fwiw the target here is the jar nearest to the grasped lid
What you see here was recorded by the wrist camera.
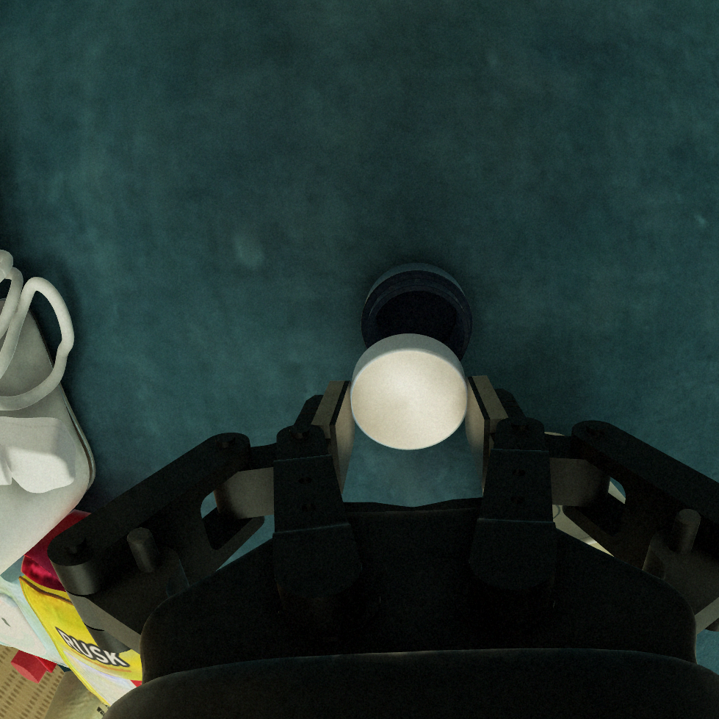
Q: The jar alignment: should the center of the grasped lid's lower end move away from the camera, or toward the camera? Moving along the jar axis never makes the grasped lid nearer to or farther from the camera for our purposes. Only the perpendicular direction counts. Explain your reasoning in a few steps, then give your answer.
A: Leading end at (408, 385), jar at (417, 335)
Gap along the axis ≈ 2.5 mm
Pushed straight on, it lands at (408, 382)
Its miss has a component of 46.0 px away from the camera
Scale that way ≈ 2.64 px/mm
Offset = 46.0 / 2.64 = 17.4 mm
Final answer: Toward

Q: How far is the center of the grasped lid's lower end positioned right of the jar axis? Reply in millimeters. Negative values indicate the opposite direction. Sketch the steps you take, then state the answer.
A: Leading end at (408, 385), jar at (417, 335)
Gap along the axis ≈ 2.5 mm
Pushed straight on, it lands at (408, 382)
Its miss has a component of 10.5 px left
Scale that way ≈ 2.84 px/mm
Offset = 10.5 / 2.84 = 3.7 mm
Final answer: -3.7

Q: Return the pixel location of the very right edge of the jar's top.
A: (469, 334)

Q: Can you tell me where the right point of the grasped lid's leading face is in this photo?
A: (465, 382)

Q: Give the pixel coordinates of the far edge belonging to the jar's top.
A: (418, 383)

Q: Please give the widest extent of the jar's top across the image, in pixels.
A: 104 px

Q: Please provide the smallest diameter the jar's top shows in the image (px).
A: 97 px

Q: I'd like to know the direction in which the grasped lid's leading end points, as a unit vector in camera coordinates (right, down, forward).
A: [-0.02, -0.32, 0.95]

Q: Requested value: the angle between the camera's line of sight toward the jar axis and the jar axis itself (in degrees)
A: 19°

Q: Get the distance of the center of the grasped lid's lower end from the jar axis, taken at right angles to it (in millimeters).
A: 17.8 mm

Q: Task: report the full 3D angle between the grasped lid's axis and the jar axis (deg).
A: 5°
